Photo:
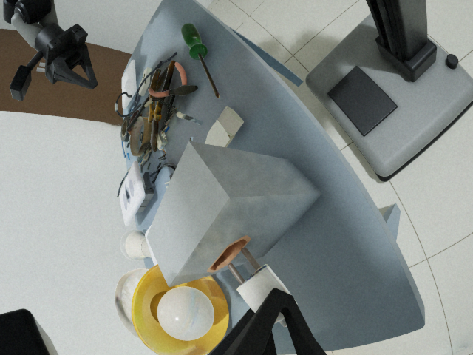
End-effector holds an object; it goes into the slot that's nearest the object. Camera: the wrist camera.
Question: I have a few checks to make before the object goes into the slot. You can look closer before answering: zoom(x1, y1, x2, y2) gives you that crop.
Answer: zoom(170, 180, 320, 330)
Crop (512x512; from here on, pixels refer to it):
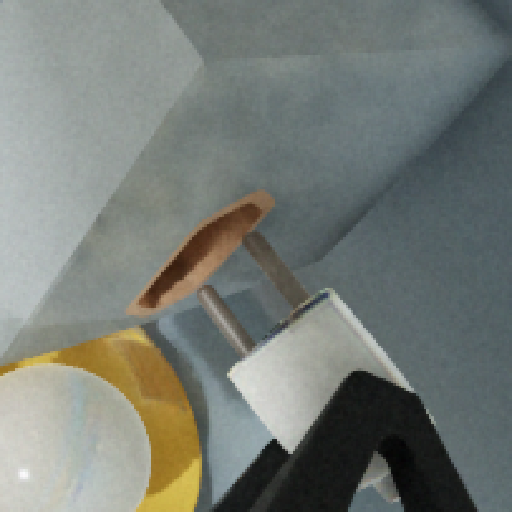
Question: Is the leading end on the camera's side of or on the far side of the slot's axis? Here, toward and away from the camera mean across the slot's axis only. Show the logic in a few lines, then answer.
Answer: Leading end at (224, 262), slot at (198, 260)
Gap along the axis ≈ 2.0 mm
Pushed straight in, it lands at (218, 254)
Its miss has a component of 6.1 px away from the camera
Scale that way ≈ 1.4 px/mm
Offset = 6.1 / 1.4 = 4.4 mm
Answer: Far side
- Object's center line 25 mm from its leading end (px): (296, 357)
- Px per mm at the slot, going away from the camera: 1.4
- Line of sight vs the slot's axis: 73°
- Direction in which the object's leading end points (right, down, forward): [-0.57, -0.64, 0.51]
